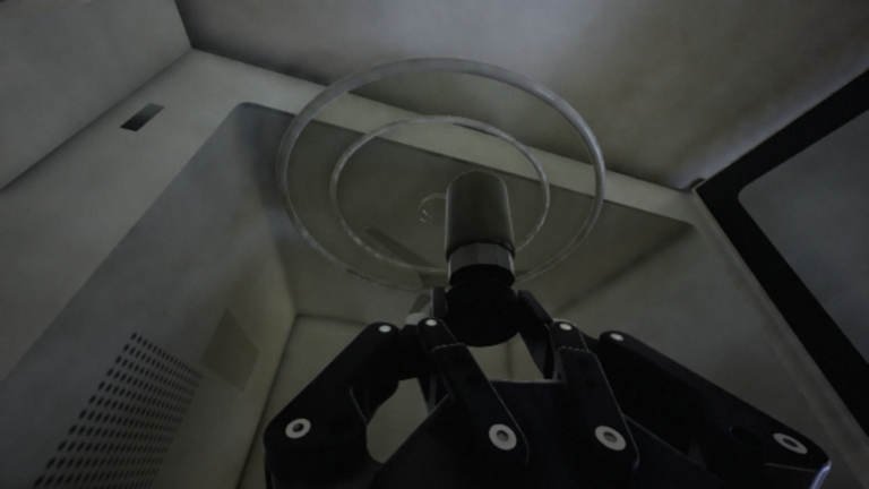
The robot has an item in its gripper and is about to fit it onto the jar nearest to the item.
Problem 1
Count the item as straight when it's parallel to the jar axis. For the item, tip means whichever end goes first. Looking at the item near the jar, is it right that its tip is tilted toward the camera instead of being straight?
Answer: No
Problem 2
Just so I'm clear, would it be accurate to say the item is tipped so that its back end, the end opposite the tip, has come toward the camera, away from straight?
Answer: Yes
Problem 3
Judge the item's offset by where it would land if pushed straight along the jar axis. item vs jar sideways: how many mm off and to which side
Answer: 2.0 mm, left
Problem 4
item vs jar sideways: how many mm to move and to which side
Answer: 2.0 mm, right
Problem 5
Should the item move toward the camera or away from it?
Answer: toward
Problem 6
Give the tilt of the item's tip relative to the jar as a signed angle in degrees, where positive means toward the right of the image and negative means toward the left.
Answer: -3°
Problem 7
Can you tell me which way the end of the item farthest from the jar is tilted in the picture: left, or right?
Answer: Right
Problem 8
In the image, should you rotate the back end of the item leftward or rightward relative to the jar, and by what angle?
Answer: Leftward, 3°
